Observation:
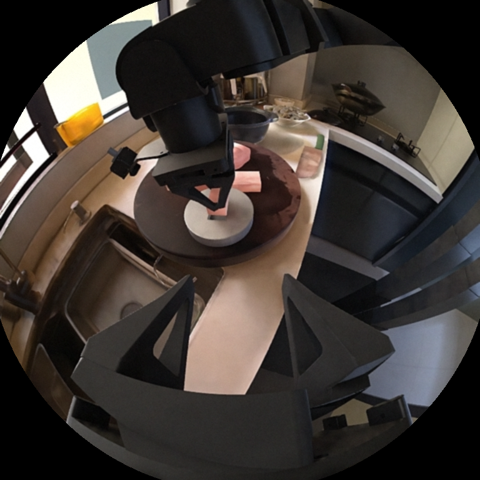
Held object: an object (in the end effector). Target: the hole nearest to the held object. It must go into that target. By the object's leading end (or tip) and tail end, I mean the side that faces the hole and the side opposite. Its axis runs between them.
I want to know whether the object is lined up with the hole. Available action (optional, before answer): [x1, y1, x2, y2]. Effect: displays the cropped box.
[160, 170, 260, 270]
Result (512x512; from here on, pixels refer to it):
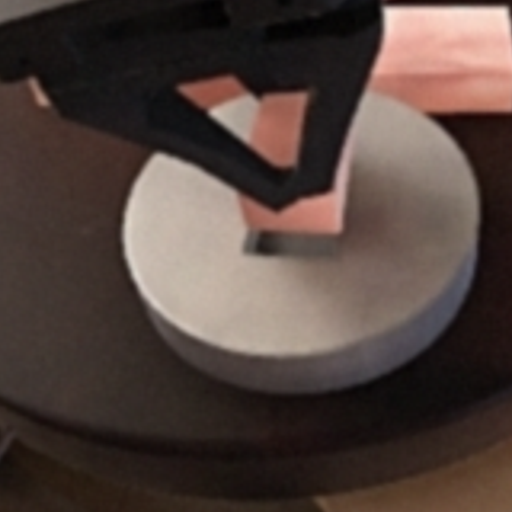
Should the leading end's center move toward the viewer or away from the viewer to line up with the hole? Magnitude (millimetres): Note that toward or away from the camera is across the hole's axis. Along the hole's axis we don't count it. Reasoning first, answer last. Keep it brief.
Leading end at (304, 179), hole at (298, 201)
Gap along the axis ≈ 7.5 mm
Pushed straight in, it lands at (306, 196)
Its miss has a component of 3.2 px away from the viewer
Scale that way ≈ 2.63 px/mm
Offset = 3.2 / 2.63 = 1.2 mm
=> toward, 1.2 mm
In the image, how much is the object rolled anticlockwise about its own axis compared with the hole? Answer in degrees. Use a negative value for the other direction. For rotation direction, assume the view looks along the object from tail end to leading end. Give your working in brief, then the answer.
Across its leading end, its midline runs from (260, 177) to (348, 181)
Matched to the hole, that would run from (260, 177) to (348, 181)
So it's rolled about 0°
=> 0
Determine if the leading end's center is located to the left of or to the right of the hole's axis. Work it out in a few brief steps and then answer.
Leading end at (304, 179), hole at (298, 201)
Gap along the axis ≈ 7.5 mm
Pushed straight in, it lands at (306, 196)
Its miss has a component of 8.5 px to the right
Scale that way ≈ 3.54 px/mm
Offset = 8.5 / 3.54 = 2.4 mm
=> right
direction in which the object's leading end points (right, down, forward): [0.01, 0.47, 0.88]
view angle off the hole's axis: 42°
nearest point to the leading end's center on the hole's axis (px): (296, 183)
